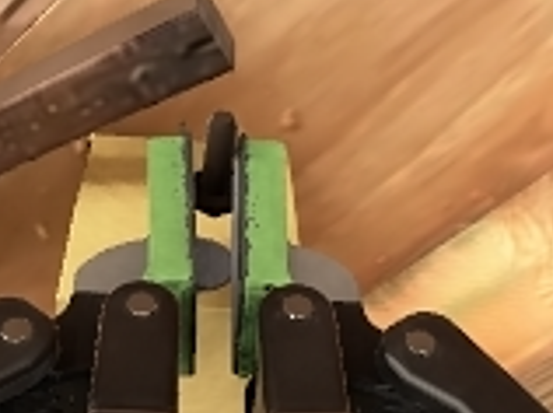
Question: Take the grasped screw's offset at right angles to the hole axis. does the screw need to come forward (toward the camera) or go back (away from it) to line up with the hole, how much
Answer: back, 4.3 mm

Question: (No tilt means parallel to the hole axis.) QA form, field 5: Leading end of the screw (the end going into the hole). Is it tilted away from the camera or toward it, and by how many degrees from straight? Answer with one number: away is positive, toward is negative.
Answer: 10°

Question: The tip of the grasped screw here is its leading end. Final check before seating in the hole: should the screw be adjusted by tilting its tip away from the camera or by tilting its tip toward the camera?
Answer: It should be adjusted by tilting its tip 10° toward the camera.

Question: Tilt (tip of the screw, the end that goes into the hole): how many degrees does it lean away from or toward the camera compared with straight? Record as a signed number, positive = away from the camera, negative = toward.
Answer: 10°

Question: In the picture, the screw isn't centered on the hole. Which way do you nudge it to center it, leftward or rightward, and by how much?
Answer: Leftward, 2.7 mm

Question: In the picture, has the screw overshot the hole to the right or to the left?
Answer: It has overshot to the right.
